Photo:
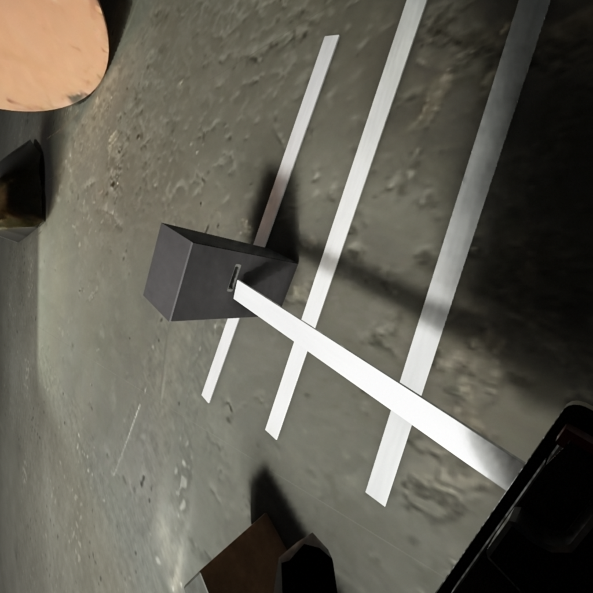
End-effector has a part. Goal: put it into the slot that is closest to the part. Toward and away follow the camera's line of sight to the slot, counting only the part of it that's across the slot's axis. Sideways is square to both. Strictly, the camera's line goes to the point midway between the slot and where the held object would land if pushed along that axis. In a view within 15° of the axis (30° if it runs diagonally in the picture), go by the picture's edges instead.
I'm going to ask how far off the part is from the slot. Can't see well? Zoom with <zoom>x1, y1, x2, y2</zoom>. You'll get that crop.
<zoom>190, 260, 290, 360</zoom>
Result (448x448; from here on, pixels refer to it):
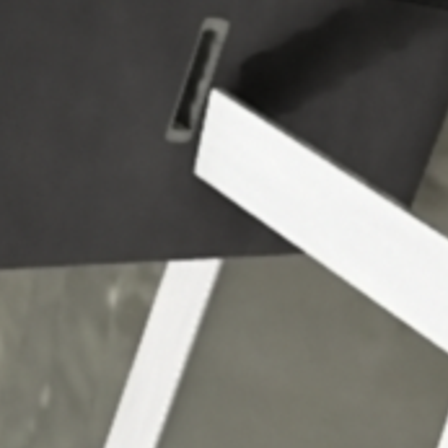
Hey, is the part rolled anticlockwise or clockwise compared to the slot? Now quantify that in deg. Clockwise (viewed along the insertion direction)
9 deg anticlockwise
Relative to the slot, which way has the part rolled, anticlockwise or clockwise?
anticlockwise
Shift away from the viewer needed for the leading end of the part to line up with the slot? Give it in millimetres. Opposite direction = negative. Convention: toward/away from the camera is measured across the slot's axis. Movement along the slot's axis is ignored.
-5.7
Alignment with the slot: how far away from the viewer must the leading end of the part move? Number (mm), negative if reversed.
-5.7
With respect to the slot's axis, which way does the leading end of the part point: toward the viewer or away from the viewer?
toward
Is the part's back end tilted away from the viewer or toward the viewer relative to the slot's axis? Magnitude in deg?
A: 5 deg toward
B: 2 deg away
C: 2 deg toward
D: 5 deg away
B
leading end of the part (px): (208, 131)
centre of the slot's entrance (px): (197, 80)
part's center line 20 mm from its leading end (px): (295, 189)
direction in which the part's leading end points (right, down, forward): [-0.74, -0.43, 0.52]
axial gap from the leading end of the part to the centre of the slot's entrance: 2.2 mm
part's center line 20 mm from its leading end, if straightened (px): (292, 189)
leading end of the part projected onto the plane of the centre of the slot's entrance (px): (199, 125)
